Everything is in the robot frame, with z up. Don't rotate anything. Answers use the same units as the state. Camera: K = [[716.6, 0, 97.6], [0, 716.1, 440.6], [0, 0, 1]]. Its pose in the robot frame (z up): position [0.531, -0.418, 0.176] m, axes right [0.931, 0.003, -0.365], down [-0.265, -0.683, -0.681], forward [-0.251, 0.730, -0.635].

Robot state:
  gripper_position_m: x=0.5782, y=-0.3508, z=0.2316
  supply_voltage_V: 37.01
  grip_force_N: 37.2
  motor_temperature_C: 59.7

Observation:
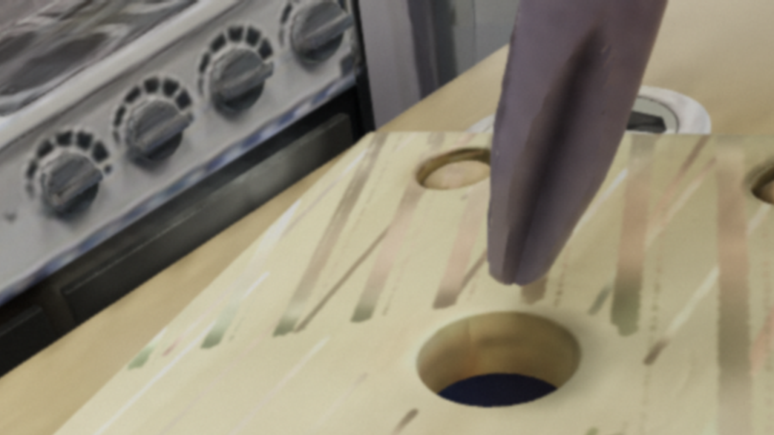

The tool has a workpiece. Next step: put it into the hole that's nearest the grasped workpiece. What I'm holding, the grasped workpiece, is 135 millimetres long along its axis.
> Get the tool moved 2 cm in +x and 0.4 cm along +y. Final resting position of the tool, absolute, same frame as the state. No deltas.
x=0.5982, y=-0.3468, z=0.2316
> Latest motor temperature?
59.7 C
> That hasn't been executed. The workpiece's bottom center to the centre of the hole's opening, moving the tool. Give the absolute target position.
x=0.5761, y=-0.3516, z=0.2229
